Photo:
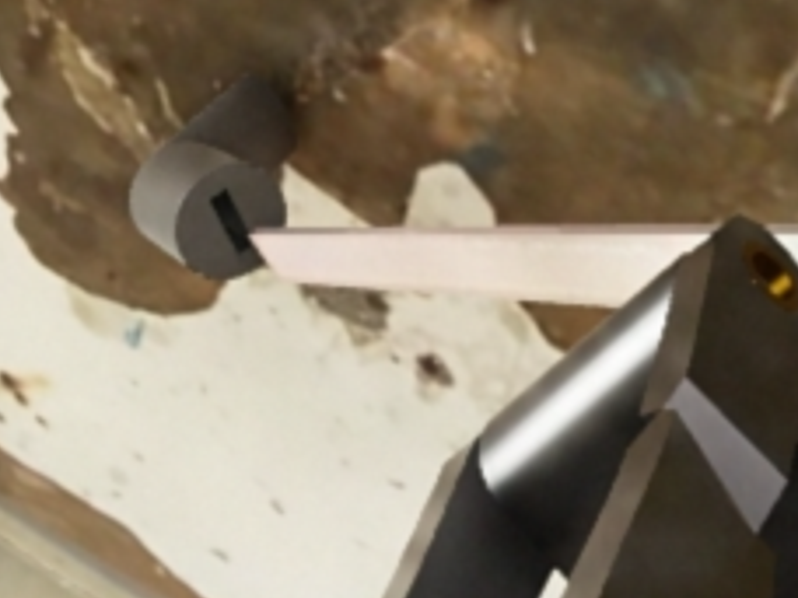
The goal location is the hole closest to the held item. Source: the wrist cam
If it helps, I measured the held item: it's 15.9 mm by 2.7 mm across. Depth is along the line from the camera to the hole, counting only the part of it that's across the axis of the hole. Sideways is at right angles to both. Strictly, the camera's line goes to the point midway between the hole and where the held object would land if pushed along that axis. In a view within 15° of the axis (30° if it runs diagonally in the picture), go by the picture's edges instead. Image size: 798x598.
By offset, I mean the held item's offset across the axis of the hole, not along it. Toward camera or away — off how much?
7.4 mm away from the camera.
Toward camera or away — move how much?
7.4 mm toward the camera.
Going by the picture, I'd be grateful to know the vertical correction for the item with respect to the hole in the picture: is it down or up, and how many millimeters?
Up, 2.6 mm
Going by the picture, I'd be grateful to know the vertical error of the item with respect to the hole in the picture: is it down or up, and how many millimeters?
Down, 2.6 mm
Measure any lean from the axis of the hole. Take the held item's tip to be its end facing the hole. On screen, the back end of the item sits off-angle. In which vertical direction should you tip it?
Down
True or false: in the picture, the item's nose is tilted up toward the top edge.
False
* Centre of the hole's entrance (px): (232, 222)
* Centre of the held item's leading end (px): (268, 254)
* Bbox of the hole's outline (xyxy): [209, 188, 255, 255]
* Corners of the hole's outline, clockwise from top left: (209, 199), (226, 188), (255, 244), (238, 255)
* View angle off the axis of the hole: 21 deg
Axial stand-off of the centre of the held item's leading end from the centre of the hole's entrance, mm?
Hard to tell at this size: about 3 to 43 mm. A closer look would help.
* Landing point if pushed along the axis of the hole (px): (248, 242)
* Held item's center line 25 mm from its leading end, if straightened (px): (301, 274)
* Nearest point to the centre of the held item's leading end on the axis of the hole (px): (252, 233)
